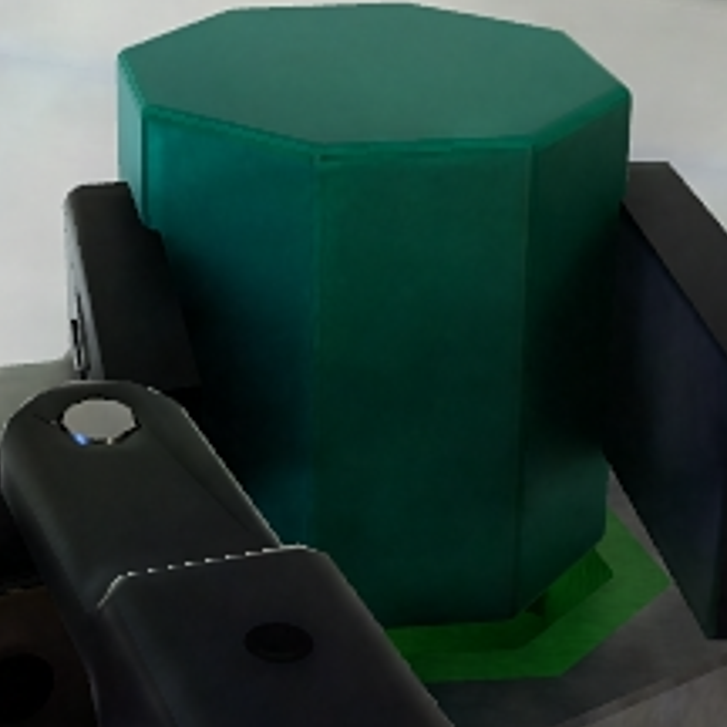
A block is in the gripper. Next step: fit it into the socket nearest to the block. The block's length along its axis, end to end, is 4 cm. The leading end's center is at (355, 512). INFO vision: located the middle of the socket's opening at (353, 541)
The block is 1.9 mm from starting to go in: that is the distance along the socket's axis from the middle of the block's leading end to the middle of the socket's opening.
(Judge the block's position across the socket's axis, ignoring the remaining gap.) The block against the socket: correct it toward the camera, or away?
toward the camera
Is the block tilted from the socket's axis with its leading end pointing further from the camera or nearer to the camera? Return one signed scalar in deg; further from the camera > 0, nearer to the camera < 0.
5
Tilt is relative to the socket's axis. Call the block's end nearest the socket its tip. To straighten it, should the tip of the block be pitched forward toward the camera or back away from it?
The tip should be pitched forward toward the camera.
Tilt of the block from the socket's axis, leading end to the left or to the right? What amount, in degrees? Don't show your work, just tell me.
0°
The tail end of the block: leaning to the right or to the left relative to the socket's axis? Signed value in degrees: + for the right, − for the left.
0
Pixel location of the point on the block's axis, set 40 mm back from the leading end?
(366, 64)
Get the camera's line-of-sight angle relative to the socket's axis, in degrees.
65°
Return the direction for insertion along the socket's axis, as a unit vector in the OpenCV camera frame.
[0.01, 0.97, 0.25]
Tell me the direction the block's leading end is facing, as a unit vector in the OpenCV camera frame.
[0.03, 0.94, 0.34]
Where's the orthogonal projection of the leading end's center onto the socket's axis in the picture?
(354, 520)
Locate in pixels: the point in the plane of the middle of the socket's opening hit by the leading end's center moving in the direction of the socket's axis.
(354, 532)
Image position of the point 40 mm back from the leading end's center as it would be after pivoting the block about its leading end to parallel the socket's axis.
(370, 52)
